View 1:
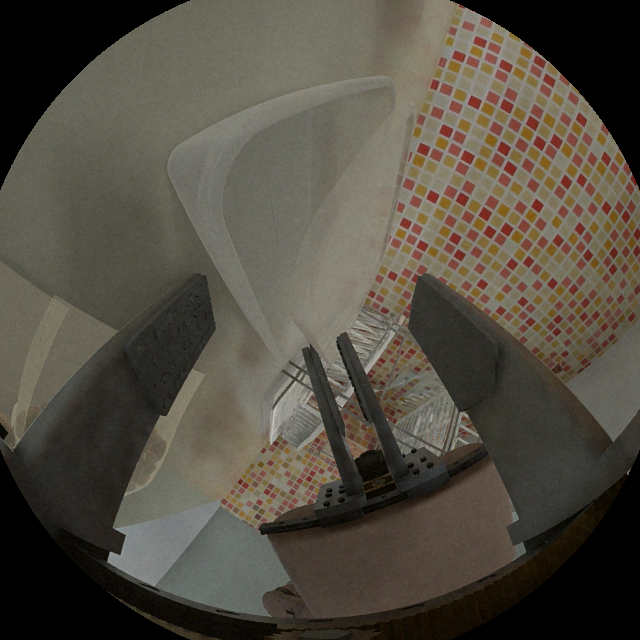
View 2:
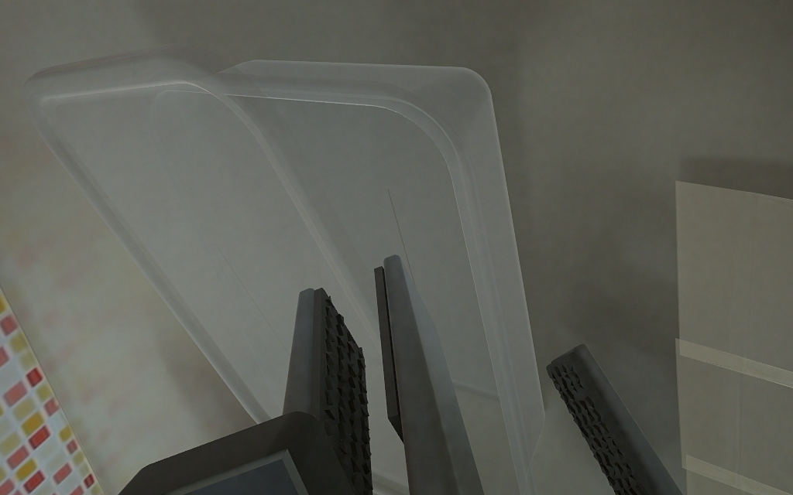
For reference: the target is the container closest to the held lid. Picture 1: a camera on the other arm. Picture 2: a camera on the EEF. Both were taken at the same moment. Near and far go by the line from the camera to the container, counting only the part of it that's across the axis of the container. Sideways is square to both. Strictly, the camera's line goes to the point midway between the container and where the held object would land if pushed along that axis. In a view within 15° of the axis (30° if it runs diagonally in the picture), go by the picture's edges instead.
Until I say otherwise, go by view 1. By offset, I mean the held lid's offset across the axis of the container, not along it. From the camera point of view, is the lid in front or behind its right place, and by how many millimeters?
Behind, 20 mm
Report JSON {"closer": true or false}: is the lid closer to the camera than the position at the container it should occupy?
{"closer": false}
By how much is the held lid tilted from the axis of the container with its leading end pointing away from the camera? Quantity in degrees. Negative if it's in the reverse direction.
+0.5
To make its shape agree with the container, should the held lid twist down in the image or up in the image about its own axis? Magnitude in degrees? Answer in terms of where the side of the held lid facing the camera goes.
up, 9.3 deg
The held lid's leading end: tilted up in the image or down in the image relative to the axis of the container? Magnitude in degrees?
down, 6.1 deg
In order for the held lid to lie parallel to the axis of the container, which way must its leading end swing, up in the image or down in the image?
up
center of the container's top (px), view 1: (330, 248)
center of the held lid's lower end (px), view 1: (362, 262)
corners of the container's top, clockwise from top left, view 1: (170, 156), (403, 75), (355, 266), (283, 370)
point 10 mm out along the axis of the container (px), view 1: (346, 257)
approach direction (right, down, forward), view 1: [-0.85, -0.50, 0.17]
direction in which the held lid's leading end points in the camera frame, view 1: [-0.89, -0.41, 0.21]
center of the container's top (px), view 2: (343, 323)
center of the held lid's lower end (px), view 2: (266, 311)
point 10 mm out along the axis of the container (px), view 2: (324, 344)
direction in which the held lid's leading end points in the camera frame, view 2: [0.58, -0.63, 0.52]
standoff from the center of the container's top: 16 mm
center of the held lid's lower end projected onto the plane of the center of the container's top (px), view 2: (298, 279)
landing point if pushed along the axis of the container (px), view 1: (339, 250)
